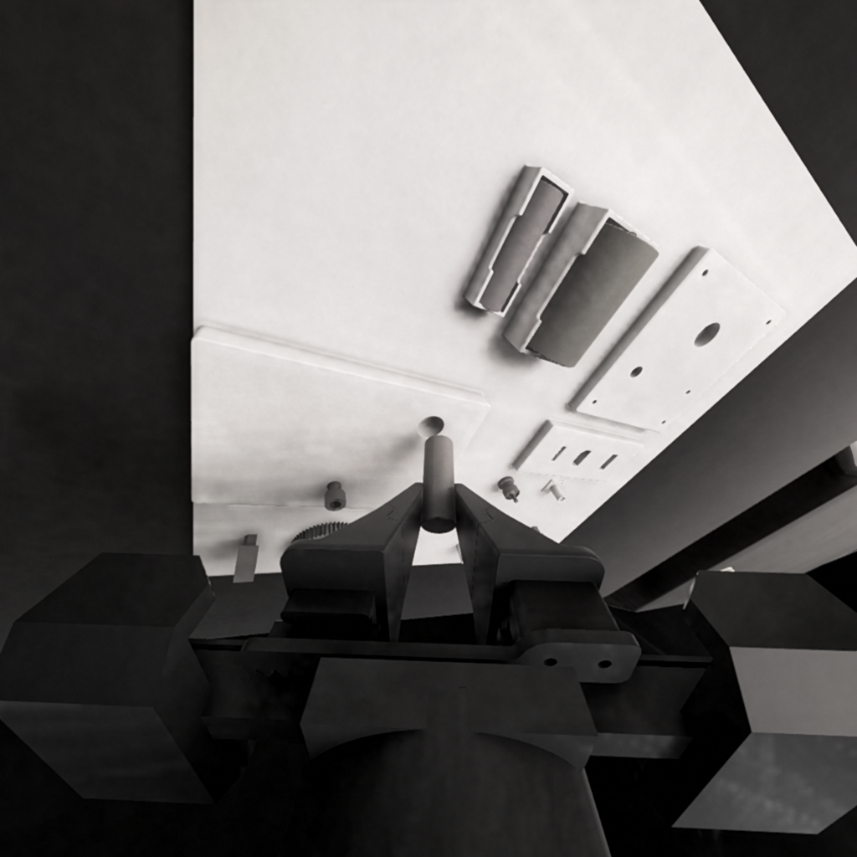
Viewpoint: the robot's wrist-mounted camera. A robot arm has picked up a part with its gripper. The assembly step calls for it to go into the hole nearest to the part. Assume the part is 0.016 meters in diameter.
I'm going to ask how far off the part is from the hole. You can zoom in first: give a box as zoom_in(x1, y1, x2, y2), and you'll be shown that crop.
zoom_in(370, 330, 570, 530)
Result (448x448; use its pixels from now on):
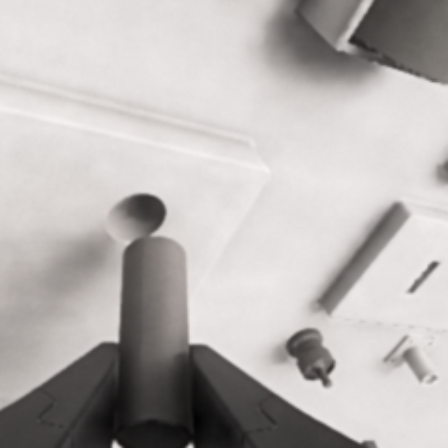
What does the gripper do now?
Tilt the part's rear end 17 degrees right, pivoting on its leading end. Move the part 0.7 mm left and 2.3 mm away from the camera. Then slide it straight in.
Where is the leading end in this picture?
(154, 255)
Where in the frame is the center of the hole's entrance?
(136, 218)
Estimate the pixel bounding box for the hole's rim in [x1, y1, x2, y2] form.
[106, 194, 165, 241]
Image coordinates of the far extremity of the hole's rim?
(144, 238)
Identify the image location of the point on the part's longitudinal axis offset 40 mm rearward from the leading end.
(153, 399)
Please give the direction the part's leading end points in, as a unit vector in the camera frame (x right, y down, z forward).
[0.03, -0.72, 0.69]
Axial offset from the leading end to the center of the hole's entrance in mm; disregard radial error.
17.3 mm
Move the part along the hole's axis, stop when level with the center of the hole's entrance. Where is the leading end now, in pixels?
(136, 211)
